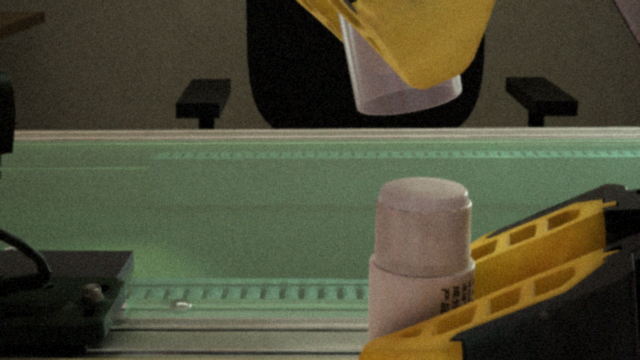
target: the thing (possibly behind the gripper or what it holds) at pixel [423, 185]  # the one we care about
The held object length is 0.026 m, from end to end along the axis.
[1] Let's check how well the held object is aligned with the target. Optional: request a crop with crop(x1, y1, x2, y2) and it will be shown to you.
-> crop(320, 30, 520, 230)
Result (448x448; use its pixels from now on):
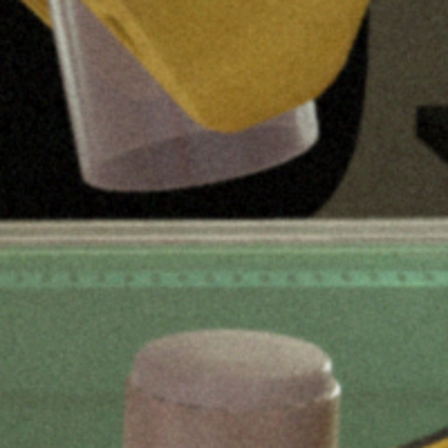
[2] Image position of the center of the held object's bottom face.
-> [200, 157]
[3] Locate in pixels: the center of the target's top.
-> [232, 347]
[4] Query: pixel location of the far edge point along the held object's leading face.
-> [199, 130]
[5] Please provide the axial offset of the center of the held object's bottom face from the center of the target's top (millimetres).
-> 19
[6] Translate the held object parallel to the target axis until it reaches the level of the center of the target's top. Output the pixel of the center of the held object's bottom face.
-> [197, 327]
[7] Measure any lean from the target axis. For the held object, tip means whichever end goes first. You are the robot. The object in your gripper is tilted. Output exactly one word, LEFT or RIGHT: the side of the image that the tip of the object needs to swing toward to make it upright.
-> LEFT
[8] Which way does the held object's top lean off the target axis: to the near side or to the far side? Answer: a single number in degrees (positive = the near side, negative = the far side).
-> 4
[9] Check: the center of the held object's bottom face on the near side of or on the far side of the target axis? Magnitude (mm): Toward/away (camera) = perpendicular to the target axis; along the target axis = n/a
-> 9 mm to the far side
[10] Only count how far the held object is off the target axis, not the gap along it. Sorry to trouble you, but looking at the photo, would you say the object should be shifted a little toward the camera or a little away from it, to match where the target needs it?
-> toward
